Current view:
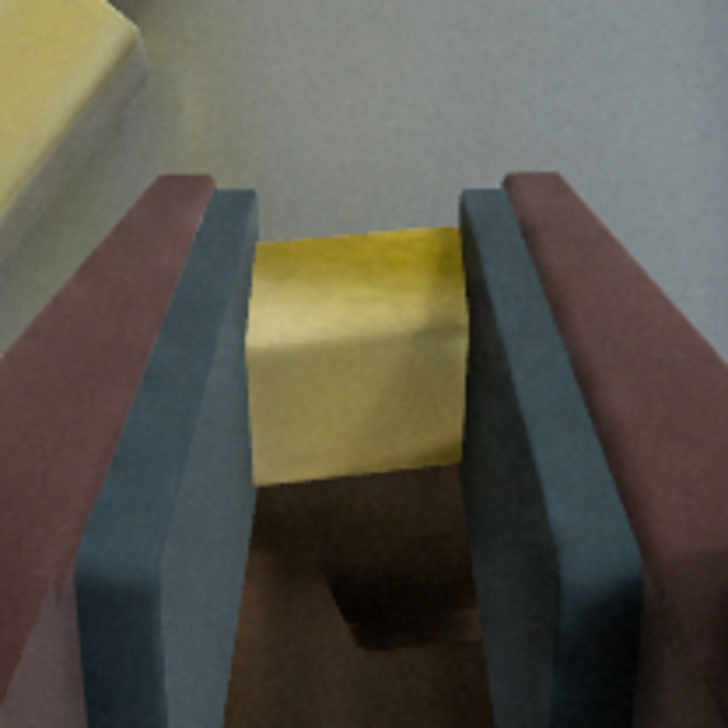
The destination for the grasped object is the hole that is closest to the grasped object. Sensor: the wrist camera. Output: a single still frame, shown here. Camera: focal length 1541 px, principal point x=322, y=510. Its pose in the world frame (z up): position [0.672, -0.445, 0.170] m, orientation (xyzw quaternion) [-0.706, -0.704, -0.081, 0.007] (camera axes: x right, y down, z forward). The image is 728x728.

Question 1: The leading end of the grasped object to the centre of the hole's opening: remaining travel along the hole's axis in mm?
10 mm

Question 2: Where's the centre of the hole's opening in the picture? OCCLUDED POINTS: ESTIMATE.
x=476, y=580

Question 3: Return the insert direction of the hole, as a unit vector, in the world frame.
[0.93, 0.03, -0.38]

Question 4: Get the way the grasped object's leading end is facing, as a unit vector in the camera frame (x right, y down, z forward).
[-0.03, 0.77, 0.64]

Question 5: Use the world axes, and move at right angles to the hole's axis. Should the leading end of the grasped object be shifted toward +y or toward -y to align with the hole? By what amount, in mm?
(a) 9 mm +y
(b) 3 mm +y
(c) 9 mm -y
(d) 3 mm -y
a

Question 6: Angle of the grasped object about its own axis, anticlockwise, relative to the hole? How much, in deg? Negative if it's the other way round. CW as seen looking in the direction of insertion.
-1

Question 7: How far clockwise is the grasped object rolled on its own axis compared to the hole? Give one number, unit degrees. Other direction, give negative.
1

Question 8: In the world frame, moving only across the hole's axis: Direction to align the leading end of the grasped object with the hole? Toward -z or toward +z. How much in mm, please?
6 mm +z

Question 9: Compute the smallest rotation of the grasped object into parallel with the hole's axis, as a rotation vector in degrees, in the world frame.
[0, -12, -1]

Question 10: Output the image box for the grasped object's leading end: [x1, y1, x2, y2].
[194, 358, 503, 495]

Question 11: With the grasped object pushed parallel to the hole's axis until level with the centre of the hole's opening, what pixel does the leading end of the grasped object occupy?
x=341, y=541

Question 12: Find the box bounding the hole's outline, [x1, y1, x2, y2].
[308, 518, 655, 653]

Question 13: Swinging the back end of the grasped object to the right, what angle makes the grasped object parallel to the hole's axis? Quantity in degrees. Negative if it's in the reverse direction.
-1

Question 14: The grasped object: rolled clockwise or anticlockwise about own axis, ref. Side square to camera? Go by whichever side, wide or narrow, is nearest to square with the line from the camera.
Anticlockwise

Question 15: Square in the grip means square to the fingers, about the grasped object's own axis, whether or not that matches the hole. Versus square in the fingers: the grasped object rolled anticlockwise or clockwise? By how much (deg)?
13° anticlockwise

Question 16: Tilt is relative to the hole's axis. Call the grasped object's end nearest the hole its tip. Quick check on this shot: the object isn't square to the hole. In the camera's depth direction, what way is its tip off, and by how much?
Away from the camera, 12°

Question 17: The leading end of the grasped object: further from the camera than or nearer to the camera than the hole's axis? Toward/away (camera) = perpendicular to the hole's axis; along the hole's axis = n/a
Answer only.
Further

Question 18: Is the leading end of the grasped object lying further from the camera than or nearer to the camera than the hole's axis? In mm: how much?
5 mm further

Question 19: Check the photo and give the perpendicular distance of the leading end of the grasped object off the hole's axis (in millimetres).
11
